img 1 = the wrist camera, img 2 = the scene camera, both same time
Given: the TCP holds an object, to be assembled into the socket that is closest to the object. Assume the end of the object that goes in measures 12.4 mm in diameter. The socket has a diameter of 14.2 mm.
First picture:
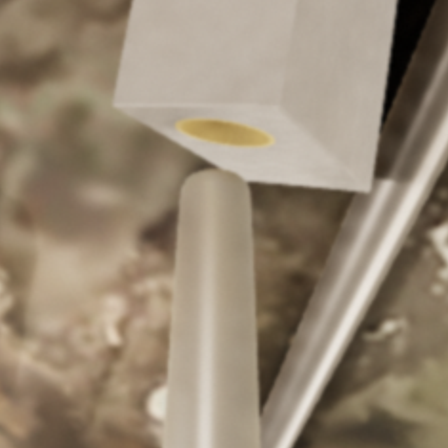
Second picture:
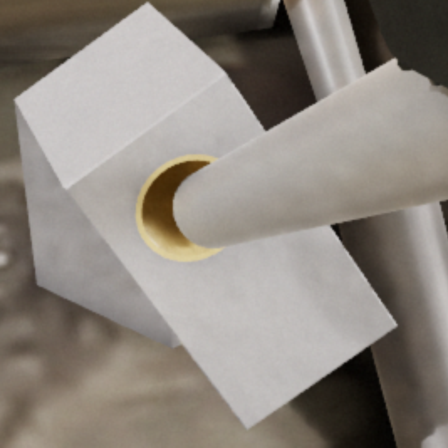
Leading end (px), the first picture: [215, 187]
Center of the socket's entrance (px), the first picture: [225, 133]
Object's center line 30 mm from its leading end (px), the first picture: [213, 364]
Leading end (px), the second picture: [208, 210]
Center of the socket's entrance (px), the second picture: [191, 208]
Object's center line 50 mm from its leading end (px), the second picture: [373, 146]
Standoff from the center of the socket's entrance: 9.5 mm
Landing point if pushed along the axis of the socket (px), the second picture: [188, 185]
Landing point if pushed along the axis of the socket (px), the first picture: [225, 128]
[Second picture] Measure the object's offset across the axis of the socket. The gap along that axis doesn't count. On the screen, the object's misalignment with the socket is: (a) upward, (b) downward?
(a) upward
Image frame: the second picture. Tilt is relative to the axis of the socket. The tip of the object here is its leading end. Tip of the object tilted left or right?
Left
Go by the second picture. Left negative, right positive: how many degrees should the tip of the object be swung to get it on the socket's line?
3°
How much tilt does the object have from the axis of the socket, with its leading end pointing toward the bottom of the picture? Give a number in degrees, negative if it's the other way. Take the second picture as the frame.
28
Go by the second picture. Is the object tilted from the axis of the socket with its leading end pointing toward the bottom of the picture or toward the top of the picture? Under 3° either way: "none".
Down
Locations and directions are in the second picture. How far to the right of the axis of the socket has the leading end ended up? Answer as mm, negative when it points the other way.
-0.6
